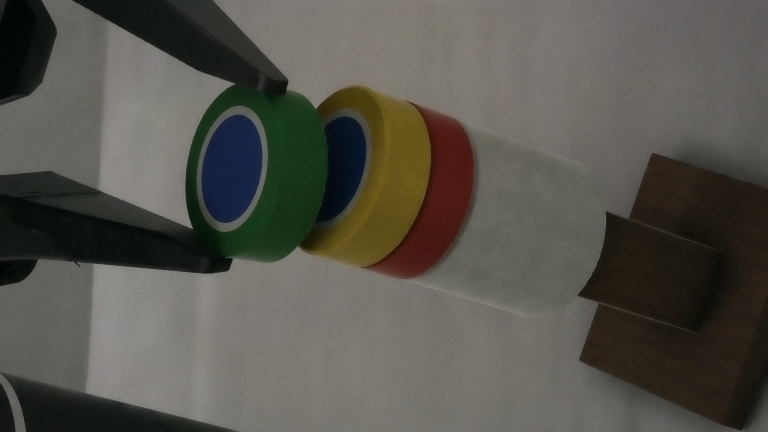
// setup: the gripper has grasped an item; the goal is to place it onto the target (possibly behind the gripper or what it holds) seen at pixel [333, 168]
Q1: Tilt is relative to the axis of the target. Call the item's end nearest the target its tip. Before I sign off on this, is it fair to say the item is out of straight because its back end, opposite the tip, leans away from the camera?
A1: No
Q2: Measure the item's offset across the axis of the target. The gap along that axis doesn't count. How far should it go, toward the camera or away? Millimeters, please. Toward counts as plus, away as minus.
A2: +11.6 mm
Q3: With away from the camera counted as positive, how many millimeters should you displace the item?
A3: -11.6 mm
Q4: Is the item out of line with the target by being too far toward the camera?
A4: No
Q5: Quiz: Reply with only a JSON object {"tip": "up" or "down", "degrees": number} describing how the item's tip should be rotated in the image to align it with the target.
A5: {"tip": "down", "degrees": 6.6}
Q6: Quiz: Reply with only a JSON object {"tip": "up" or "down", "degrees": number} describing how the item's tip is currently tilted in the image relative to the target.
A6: {"tip": "up", "degrees": 6.6}
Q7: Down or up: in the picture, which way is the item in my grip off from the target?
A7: down
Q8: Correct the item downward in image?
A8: No
